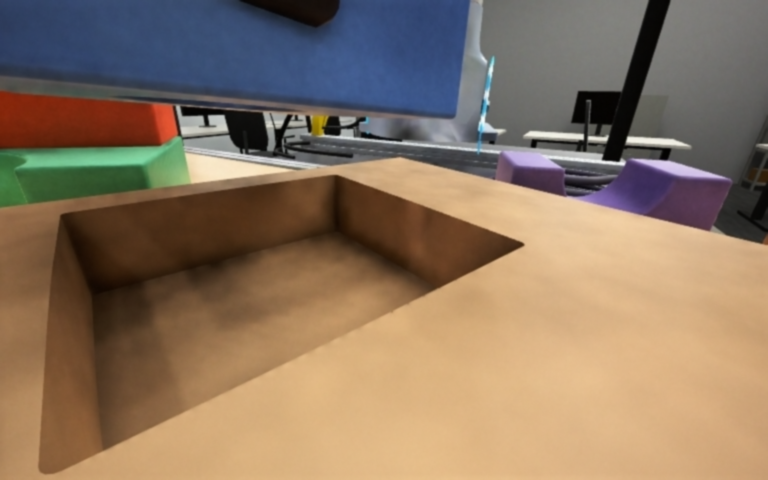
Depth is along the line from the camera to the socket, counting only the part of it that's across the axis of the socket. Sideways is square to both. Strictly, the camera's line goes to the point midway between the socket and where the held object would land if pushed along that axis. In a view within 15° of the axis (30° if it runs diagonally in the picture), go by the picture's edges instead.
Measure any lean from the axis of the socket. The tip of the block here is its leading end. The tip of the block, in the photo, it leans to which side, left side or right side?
left
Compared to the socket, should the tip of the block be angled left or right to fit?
Right.
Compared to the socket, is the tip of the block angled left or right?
Left.
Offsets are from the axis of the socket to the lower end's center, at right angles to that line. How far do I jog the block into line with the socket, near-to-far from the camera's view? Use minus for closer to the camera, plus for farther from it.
-15.1 mm
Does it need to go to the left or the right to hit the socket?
right
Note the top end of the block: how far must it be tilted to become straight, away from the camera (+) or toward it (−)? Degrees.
-5°
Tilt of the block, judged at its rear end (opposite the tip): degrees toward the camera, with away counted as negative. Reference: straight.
-5°
